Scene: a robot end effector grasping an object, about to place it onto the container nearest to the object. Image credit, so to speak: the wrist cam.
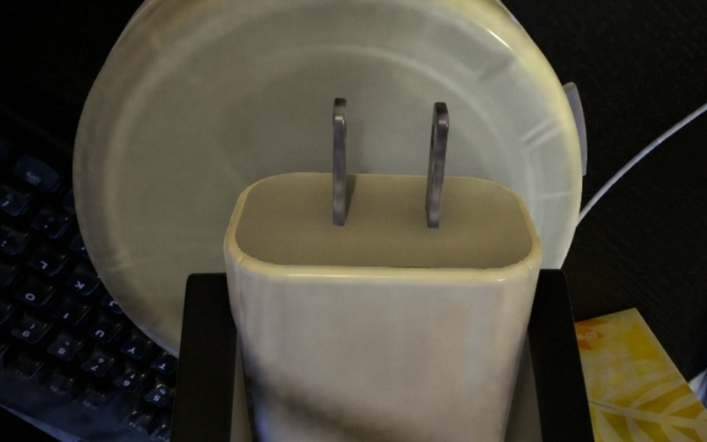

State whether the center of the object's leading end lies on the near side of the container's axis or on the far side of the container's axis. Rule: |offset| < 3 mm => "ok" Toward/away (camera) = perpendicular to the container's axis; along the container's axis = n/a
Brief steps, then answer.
Leading end at [380, 282], container at [345, 227]
Gap along the axis ≈ 28.1 mm
Pushed straight on, it lands at [366, 203]
Its miss has a component of 21.2 px to the near side
Scale that way ≈ 4.17 px/mm
Offset = 21.2 / 4.17 = 5.1 mm
Answer: Near side

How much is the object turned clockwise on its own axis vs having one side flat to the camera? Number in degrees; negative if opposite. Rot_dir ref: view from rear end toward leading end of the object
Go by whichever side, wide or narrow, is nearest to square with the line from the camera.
+3
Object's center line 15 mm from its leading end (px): [381, 338]
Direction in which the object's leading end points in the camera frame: [-0.06, -0.56, 0.82]
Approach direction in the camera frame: [-0.15, -0.57, 0.81]
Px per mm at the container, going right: 4.8
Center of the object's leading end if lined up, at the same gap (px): [354, 309]
